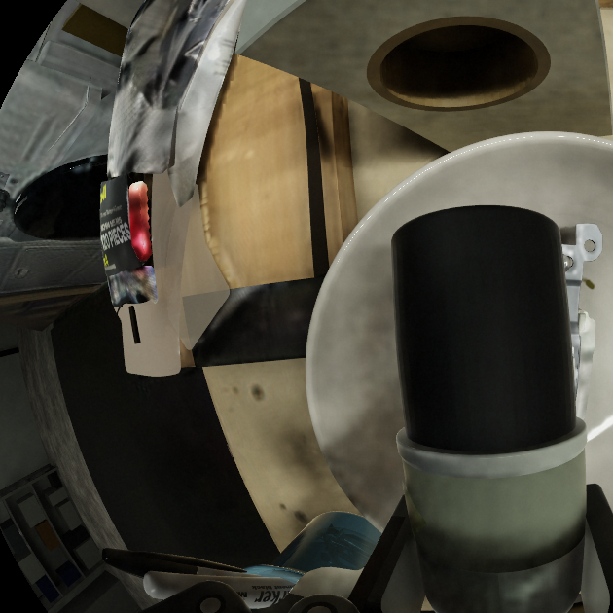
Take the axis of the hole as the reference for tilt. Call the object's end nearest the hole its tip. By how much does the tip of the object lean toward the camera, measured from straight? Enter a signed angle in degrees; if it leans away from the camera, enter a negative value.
-10°
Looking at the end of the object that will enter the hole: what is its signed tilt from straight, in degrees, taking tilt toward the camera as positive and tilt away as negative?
-10°
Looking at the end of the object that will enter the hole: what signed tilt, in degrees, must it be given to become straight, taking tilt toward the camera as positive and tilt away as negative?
10°
